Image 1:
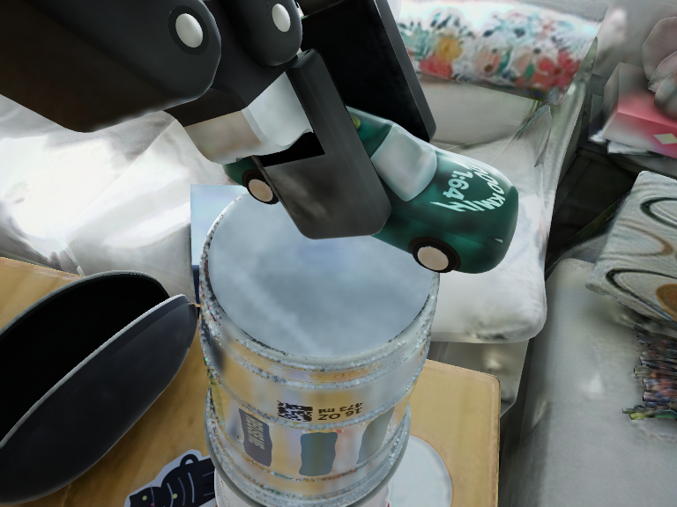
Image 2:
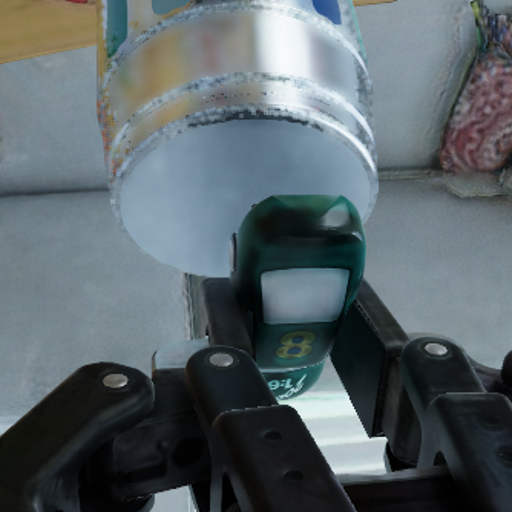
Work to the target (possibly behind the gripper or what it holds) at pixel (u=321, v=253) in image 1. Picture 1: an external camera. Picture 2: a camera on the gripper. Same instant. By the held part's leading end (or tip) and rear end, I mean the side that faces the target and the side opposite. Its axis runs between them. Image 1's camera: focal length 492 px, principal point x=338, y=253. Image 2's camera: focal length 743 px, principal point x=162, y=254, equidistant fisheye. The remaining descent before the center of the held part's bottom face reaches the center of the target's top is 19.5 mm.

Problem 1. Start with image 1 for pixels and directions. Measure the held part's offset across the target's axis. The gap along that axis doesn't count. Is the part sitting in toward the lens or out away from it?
out
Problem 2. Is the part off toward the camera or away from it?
away
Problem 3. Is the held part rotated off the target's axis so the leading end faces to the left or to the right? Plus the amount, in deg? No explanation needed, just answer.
Right, 0.7°
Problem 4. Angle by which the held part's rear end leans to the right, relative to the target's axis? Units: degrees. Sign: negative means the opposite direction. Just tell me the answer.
-0.7
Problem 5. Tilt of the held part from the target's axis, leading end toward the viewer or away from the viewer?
Toward
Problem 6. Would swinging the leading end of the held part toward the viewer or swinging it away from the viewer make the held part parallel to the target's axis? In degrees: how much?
Away, 1.8°
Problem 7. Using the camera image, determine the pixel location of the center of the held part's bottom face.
x=362, y=197
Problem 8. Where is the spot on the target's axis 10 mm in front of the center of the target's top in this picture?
x=323, y=230
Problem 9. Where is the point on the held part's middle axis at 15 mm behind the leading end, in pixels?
x=368, y=149
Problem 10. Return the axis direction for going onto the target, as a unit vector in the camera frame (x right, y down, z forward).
[-0.07, 0.60, 0.80]
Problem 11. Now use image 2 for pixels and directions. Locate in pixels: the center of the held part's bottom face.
x=278, y=291
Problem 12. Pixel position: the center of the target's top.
x=246, y=208
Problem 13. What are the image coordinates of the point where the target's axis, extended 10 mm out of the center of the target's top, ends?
x=250, y=241
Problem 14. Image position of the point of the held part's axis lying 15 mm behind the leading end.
x=286, y=346
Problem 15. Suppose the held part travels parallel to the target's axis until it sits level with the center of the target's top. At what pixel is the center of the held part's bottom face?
x=270, y=225
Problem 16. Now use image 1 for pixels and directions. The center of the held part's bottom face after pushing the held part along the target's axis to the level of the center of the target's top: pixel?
x=354, y=245
